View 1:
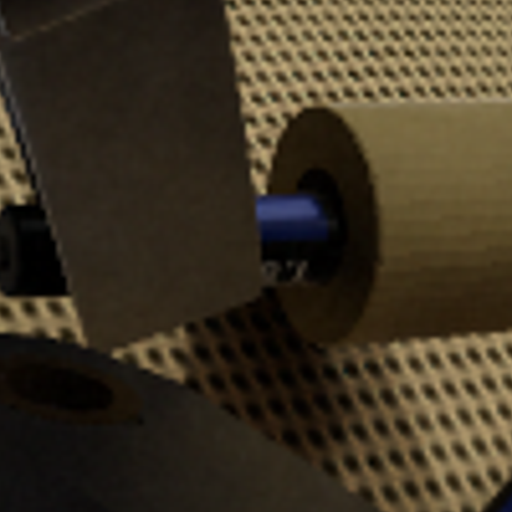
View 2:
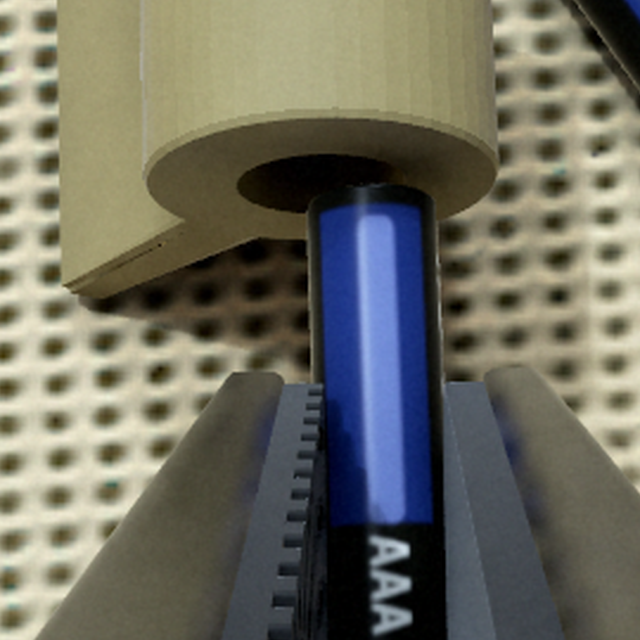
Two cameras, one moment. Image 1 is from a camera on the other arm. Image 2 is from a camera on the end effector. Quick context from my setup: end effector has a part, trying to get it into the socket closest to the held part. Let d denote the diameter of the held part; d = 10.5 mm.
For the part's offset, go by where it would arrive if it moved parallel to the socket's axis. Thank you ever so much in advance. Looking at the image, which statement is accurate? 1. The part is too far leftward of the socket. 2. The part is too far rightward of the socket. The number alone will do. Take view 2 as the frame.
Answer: 2

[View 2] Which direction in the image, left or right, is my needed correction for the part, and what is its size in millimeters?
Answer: Left, 4.0 mm

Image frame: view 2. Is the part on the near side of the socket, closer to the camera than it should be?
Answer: Yes
